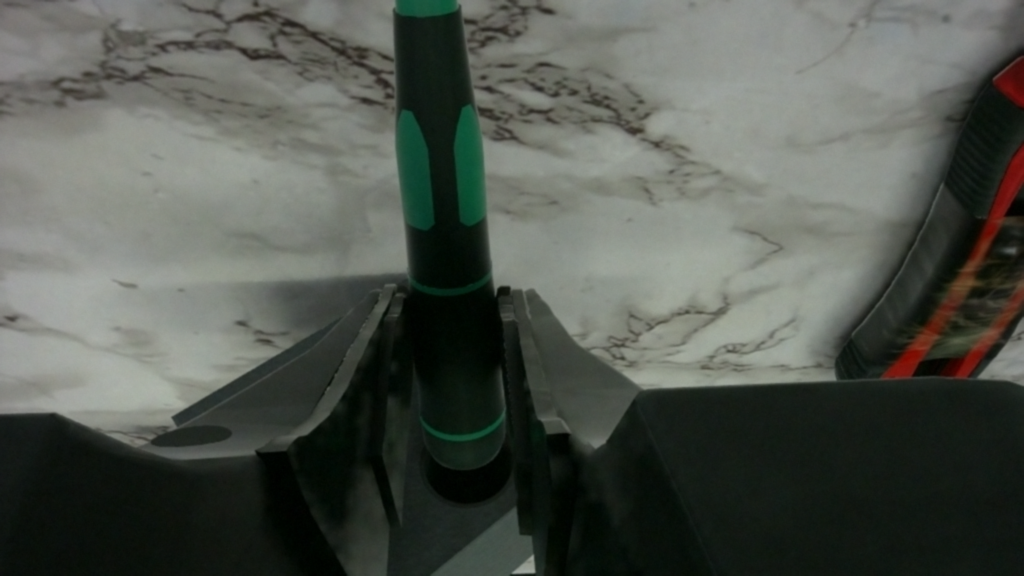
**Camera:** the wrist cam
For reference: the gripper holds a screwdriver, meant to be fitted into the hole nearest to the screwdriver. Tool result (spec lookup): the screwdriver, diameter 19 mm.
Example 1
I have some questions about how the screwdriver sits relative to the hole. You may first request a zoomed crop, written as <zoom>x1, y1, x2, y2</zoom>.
<zoom>320, 160, 670, 510</zoom>
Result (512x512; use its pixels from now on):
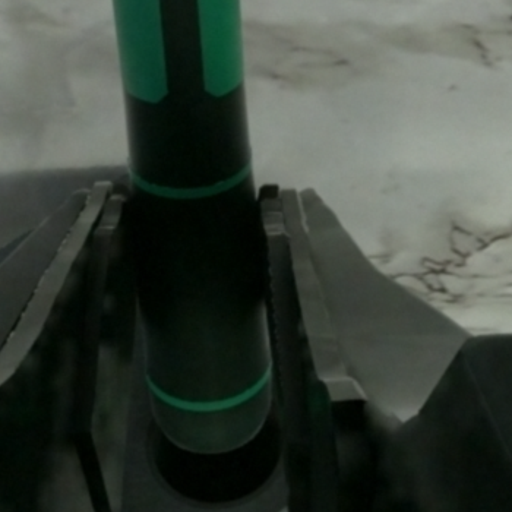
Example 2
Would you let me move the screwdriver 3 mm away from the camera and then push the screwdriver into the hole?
Not yet. That move goes the wrong way. Tilt the screwdriver's back end 14° towards the camera, pivoting on its leading end. Shift the screwdriver 3 mm towards the camera. Then push it straight in.
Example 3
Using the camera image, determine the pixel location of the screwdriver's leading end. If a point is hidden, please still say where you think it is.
[213, 416]
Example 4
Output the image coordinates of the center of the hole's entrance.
[217, 441]
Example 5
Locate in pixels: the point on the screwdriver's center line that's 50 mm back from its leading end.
[189, 149]
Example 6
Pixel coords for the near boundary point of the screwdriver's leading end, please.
[216, 458]
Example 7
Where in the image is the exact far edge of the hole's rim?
[212, 384]
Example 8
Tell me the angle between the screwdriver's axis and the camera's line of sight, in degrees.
43°
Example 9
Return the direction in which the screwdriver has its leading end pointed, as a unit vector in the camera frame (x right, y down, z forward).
[0.03, 0.82, 0.57]
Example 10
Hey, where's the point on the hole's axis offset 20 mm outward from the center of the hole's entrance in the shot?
[211, 375]
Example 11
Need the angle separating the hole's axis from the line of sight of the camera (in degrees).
27°
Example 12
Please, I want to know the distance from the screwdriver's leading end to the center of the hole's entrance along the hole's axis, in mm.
2 mm
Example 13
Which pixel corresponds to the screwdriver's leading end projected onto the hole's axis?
[216, 434]
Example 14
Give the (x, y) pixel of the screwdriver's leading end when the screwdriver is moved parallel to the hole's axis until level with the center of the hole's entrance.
[213, 423]
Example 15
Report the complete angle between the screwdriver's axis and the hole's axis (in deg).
14°
